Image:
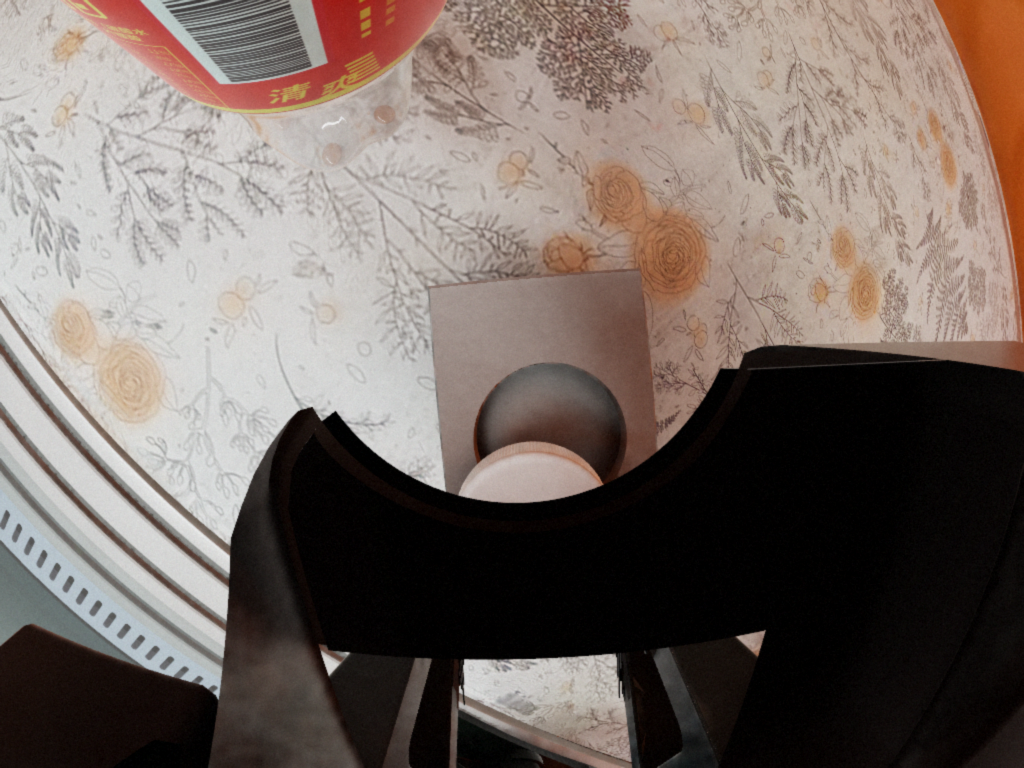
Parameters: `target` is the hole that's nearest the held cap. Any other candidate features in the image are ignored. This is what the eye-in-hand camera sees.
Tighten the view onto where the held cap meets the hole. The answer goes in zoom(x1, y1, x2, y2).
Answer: zoom(340, 170, 840, 670)
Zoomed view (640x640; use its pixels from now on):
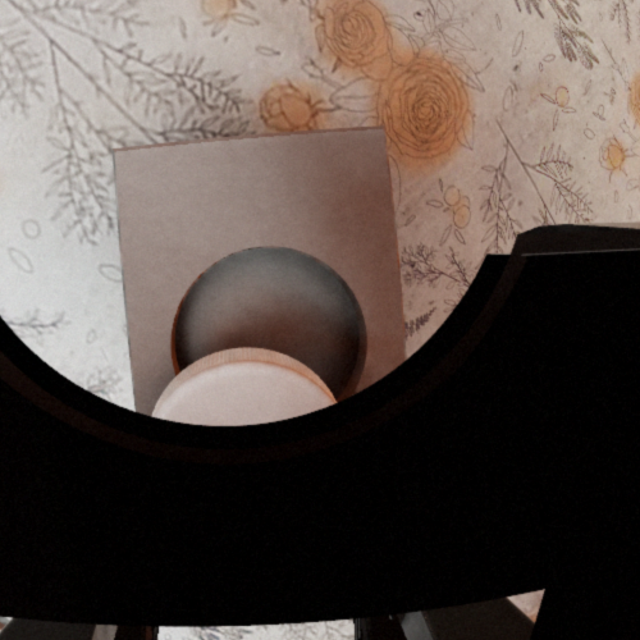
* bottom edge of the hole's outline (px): [268, 441]
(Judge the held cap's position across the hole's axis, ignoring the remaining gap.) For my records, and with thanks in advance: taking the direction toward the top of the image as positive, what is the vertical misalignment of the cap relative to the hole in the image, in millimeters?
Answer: -18.9 mm
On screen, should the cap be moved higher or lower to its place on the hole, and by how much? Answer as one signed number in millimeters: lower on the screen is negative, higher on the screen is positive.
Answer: +18.9 mm
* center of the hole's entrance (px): [269, 345]
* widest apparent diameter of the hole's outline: 197 px
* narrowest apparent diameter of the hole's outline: 193 px
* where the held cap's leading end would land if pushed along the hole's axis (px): [246, 431]
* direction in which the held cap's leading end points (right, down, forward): [0.02, -0.01, 1.00]
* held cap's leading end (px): [246, 444]
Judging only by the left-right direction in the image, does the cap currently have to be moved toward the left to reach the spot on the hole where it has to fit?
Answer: No
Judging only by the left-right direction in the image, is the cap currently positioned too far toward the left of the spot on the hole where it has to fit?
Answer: Yes
